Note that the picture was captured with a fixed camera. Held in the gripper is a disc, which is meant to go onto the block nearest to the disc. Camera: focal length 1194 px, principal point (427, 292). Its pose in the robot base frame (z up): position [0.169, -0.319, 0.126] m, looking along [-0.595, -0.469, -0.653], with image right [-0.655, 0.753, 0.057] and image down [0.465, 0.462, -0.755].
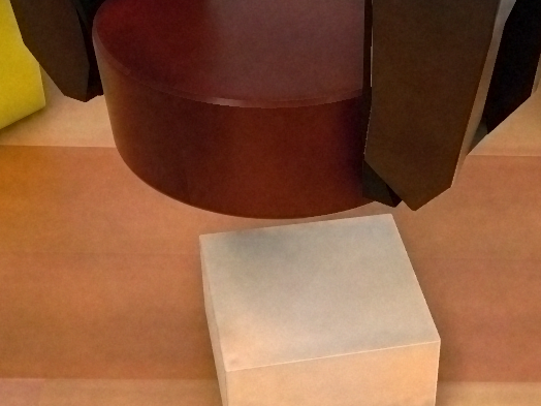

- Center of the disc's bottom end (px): (277, 133)
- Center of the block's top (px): (314, 284)
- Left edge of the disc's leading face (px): (114, 131)
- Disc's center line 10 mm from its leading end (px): (276, 62)
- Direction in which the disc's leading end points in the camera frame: [-0.07, 0.78, 0.62]
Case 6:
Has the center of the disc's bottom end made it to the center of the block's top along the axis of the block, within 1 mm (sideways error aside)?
No
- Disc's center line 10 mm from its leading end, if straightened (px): (274, 63)
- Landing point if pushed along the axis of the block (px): (281, 286)
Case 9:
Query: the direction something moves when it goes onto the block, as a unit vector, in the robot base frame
[0.00, 0.00, -1.00]
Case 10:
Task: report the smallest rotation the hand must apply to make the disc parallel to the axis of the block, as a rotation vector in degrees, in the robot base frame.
[-1, 2, 0]
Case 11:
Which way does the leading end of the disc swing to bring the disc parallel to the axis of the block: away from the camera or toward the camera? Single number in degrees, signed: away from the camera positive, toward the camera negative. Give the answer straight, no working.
2.2
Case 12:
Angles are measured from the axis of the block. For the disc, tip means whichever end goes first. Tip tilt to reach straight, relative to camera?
2.2° away from the camera.
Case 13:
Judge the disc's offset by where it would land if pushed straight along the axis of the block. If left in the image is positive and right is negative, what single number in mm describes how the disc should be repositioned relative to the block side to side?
-5 mm
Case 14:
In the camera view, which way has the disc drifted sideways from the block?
To the left
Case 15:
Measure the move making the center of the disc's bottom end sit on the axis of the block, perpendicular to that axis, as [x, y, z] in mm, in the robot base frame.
[-3.6, 3.0, 0.0]
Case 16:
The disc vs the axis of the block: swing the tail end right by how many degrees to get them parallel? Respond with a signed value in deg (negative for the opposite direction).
-0.8
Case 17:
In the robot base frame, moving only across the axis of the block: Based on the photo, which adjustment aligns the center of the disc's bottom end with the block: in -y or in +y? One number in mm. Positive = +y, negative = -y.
3
